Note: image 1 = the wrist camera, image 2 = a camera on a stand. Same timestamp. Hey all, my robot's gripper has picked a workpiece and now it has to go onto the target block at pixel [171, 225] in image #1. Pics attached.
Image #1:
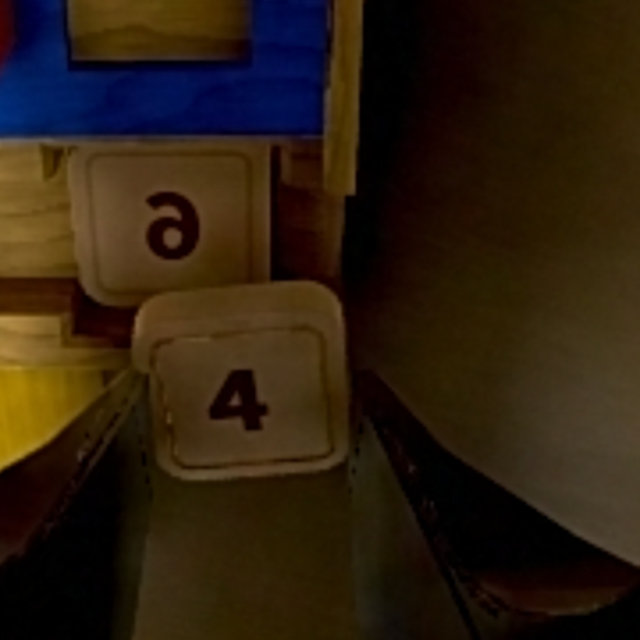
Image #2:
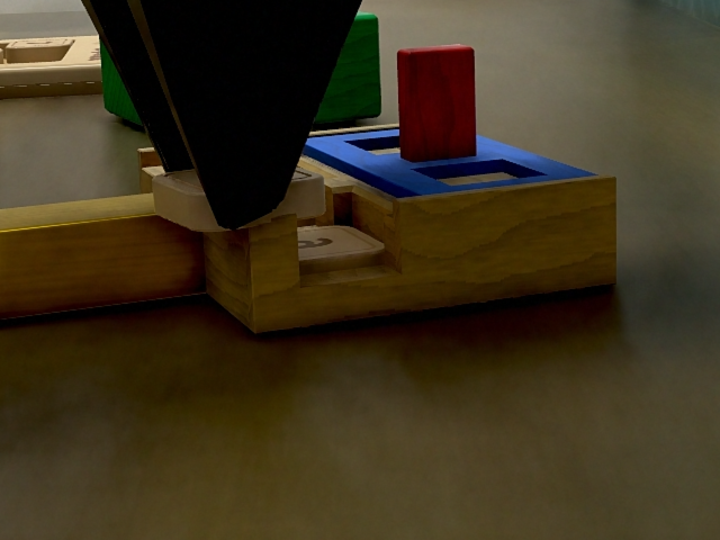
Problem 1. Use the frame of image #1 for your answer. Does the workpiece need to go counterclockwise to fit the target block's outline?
No
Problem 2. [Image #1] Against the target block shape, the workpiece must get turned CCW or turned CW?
CW
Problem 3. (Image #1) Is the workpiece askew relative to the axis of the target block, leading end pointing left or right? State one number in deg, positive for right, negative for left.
0.8
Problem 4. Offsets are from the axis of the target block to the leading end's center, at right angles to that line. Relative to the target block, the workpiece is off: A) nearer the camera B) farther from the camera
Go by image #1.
B
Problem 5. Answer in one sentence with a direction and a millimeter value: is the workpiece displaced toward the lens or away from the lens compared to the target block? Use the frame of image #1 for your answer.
It is displaced 16 mm away from the lens.
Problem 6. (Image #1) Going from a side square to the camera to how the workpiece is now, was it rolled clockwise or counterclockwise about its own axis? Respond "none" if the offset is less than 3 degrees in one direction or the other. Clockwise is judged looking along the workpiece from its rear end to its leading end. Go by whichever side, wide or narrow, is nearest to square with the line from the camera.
Counterclockwise
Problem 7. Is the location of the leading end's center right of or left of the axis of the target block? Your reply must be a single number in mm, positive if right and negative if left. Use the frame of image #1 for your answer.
12
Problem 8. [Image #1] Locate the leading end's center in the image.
[246, 368]
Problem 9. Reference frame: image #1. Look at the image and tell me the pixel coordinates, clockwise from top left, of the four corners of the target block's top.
[62, 134], [272, 132], [272, 309], [80, 309]
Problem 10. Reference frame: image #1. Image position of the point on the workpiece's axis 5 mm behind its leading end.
[245, 390]
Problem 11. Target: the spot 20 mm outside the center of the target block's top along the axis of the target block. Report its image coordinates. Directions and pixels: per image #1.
[159, 303]
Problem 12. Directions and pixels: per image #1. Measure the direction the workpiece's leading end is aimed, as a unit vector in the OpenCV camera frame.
[0.01, -0.52, 0.86]
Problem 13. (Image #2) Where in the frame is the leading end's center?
[239, 213]
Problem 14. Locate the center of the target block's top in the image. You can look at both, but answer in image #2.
[307, 243]
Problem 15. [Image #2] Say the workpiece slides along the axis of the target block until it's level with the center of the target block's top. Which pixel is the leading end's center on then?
[242, 263]
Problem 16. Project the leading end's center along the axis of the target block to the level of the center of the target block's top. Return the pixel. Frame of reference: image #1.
[246, 327]
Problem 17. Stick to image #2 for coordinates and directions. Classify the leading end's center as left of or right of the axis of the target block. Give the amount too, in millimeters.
Left, 13 mm
